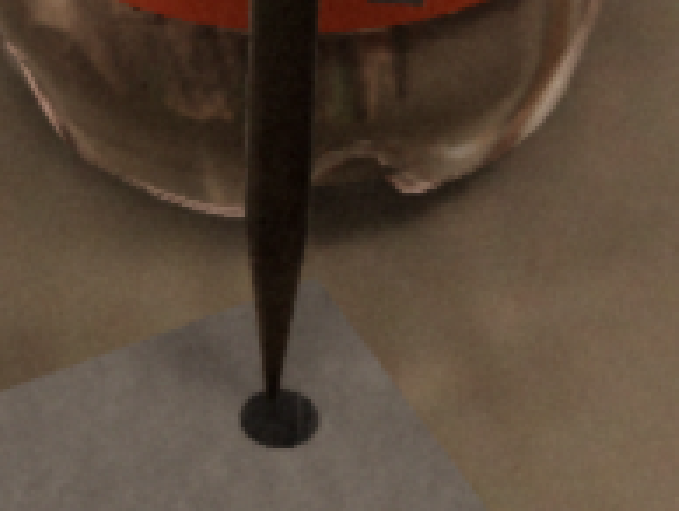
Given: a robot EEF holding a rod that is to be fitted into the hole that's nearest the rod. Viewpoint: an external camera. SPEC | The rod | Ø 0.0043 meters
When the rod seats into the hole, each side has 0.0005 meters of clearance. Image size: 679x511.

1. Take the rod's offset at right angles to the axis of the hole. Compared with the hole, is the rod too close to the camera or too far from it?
Too far
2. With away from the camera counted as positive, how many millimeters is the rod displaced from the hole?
1.6 mm
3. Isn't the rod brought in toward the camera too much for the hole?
No
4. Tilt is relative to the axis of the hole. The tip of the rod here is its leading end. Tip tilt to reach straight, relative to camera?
4° away from the camera.
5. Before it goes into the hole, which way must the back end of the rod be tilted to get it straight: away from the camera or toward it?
The back end must be tilted 4° toward the camera.
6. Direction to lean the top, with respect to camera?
Toward the camera.
